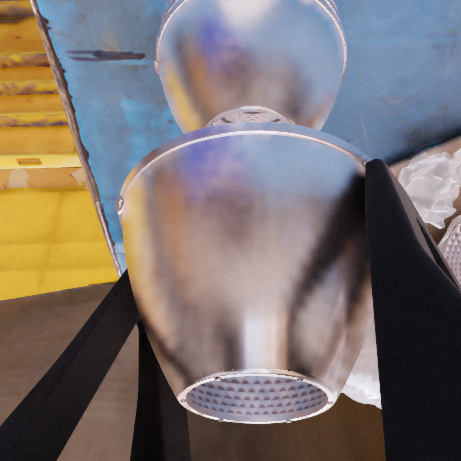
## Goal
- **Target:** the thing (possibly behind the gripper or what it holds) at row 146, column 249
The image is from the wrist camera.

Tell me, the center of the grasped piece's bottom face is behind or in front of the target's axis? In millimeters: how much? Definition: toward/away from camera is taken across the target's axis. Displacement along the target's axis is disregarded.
in front, 2.9 mm

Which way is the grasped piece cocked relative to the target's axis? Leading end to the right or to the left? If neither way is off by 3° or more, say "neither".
neither

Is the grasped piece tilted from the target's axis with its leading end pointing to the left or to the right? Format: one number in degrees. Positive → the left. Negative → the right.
0

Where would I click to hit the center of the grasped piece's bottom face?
(255, 221)

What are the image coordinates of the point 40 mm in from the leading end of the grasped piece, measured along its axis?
(256, 376)

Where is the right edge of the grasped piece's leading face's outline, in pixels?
(390, 221)

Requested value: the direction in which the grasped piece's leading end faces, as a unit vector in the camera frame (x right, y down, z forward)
[0.01, -0.73, 0.68]

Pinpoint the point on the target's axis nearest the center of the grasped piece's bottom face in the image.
(248, 227)

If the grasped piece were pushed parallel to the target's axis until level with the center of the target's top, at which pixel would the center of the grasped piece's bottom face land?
(256, 139)
